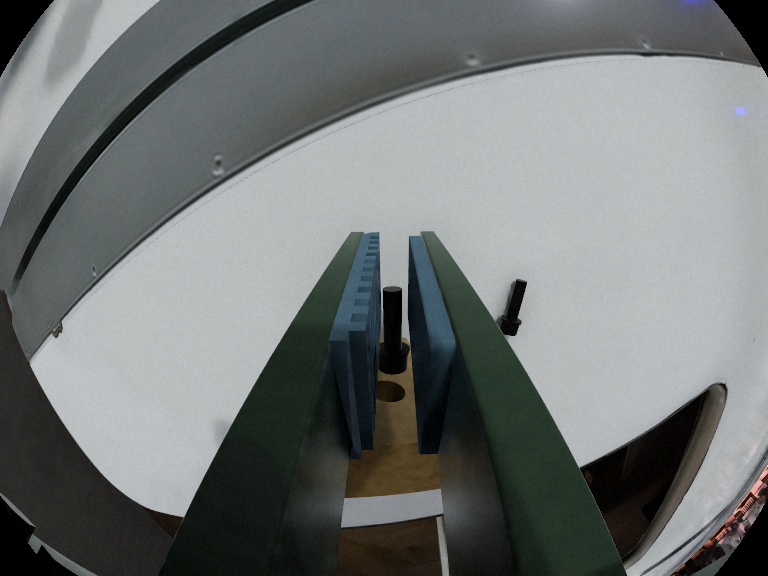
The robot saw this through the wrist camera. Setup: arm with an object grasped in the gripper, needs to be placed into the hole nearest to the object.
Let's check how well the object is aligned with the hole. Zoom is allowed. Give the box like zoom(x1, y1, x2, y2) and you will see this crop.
zoom(290, 260, 480, 450)
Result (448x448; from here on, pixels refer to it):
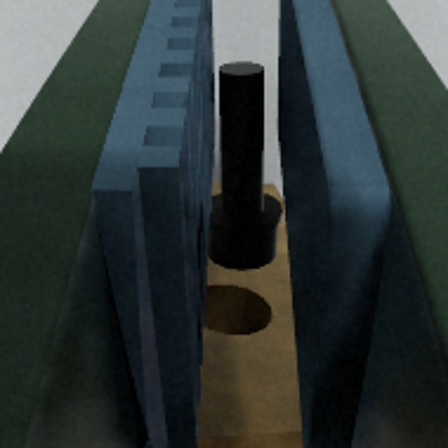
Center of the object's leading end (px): (242, 251)
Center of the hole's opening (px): (230, 308)
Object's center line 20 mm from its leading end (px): (241, 94)
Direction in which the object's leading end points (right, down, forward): [0.01, 0.96, 0.28]
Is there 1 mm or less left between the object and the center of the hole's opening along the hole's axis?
No
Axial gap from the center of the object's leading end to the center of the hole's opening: 10.4 mm
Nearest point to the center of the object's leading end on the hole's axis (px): (242, 241)
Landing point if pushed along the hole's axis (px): (229, 320)
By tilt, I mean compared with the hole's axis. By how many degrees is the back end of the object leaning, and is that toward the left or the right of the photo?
9°, toward the left.
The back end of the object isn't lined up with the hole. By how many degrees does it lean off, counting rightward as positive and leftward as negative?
-9°
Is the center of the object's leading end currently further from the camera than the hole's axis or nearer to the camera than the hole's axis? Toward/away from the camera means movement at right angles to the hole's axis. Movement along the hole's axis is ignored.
Nearer
